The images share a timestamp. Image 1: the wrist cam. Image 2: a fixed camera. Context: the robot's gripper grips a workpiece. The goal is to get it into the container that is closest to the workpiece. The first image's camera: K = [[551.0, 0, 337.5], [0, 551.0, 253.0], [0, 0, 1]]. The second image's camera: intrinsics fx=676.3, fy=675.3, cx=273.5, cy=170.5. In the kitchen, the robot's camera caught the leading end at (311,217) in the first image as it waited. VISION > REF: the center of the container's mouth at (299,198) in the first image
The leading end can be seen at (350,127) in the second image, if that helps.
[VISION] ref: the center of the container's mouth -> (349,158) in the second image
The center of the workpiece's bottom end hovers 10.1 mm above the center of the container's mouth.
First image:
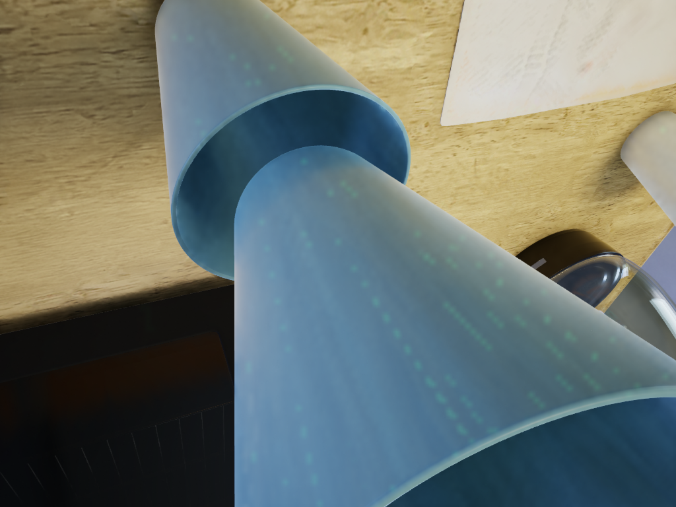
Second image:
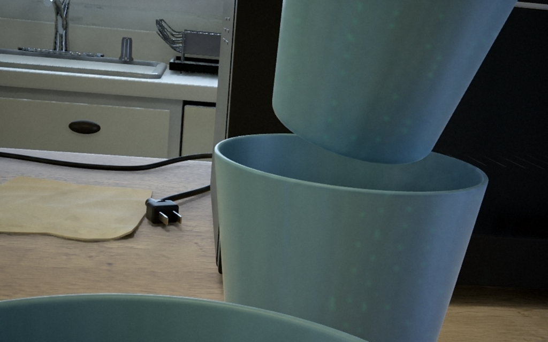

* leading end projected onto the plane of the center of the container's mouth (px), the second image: (346,158)
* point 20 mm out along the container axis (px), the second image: (356,97)
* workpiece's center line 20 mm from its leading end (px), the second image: (368,70)
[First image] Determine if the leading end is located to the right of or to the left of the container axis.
right
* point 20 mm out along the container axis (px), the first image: (320,237)
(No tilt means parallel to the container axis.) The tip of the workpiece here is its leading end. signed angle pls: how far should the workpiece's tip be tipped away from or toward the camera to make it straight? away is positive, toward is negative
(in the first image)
-17°
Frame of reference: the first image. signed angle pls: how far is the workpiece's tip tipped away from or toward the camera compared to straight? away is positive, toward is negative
+17°
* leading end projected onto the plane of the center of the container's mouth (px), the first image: (301,198)
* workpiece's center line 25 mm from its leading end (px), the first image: (332,255)
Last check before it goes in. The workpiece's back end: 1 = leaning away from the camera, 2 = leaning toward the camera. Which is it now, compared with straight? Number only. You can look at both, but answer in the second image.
2
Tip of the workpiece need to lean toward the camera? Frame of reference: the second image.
Yes
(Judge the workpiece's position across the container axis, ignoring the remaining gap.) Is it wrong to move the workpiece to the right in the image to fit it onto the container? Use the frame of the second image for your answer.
No
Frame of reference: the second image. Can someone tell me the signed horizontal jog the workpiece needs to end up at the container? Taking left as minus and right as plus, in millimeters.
+0.8 mm
